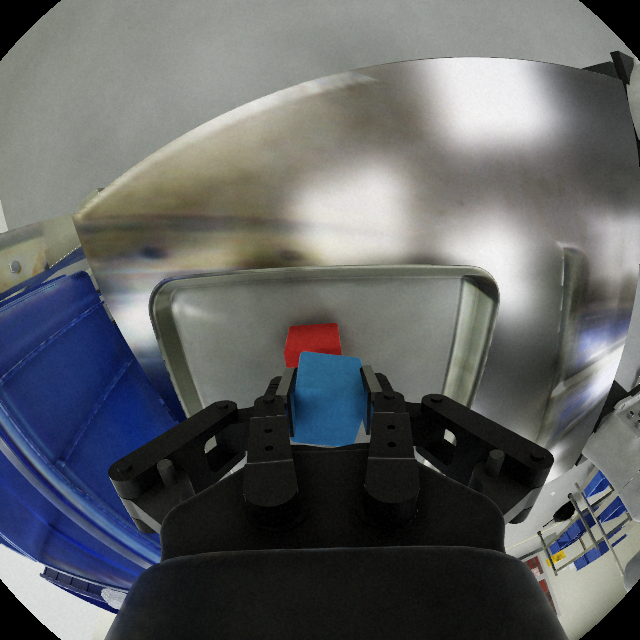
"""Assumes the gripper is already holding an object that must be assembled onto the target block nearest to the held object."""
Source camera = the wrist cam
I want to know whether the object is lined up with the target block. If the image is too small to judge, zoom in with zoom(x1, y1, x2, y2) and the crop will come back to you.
zoom(240, 280, 400, 440)
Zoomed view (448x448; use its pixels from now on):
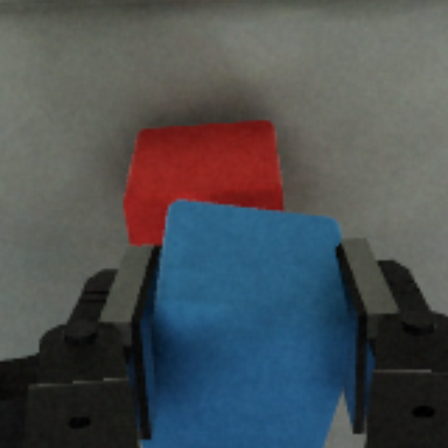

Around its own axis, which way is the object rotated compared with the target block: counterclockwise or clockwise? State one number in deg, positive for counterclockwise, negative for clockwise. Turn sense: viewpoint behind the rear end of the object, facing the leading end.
-12

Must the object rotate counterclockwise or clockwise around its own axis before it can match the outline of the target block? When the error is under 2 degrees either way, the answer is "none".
counterclockwise

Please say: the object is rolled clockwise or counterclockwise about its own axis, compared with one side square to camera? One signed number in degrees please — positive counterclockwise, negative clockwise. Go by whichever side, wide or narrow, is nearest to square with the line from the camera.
-9

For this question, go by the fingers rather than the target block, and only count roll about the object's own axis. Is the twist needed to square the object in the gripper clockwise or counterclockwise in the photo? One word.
counterclockwise

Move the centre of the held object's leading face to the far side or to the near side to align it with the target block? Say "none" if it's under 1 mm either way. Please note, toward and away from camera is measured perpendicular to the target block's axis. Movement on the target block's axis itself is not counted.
far side

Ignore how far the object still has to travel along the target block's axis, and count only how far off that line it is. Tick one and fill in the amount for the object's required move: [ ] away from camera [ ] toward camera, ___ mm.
Away from camera, 8.7 mm
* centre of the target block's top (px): [209, 268]
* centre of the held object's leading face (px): [242, 280]
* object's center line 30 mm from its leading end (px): [244, 379]
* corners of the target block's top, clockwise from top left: [122, 202], [281, 191], [288, 326], [146, 334]
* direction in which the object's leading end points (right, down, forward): [0.01, -0.41, 0.91]
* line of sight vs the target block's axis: 37 degrees
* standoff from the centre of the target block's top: 16.0 mm
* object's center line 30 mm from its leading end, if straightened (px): [245, 381]
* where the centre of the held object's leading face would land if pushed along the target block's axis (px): [241, 237]
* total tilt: 1 degree
